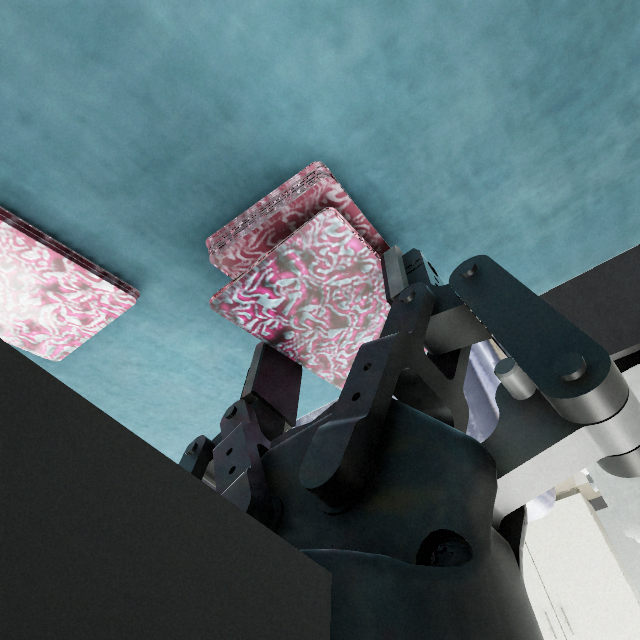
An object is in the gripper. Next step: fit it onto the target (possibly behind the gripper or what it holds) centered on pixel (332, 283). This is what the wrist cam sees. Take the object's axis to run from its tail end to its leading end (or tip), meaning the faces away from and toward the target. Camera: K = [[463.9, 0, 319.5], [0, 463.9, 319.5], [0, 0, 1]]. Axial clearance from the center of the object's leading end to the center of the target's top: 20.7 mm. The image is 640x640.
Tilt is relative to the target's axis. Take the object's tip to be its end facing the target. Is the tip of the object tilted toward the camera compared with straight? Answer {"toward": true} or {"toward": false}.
{"toward": false}

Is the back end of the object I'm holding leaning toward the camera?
Yes.

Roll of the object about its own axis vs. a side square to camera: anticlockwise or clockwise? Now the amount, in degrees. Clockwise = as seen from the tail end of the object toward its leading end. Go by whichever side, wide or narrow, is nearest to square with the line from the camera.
anticlockwise, 27 degrees

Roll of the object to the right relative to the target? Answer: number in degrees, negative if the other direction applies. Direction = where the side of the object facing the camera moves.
-3

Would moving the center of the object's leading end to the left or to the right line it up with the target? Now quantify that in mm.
right, 0.2 mm

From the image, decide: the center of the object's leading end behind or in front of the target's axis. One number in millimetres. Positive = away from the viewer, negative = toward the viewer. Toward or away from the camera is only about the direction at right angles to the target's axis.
-0.5

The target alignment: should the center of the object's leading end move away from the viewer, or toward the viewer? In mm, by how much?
away, 0.5 mm

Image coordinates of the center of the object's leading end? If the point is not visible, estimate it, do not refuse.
(340, 317)

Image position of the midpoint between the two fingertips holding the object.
(338, 316)

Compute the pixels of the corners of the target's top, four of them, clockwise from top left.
(207, 261), (330, 172), (434, 300), (333, 356)

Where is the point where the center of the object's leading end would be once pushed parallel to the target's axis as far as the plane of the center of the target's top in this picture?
(331, 282)
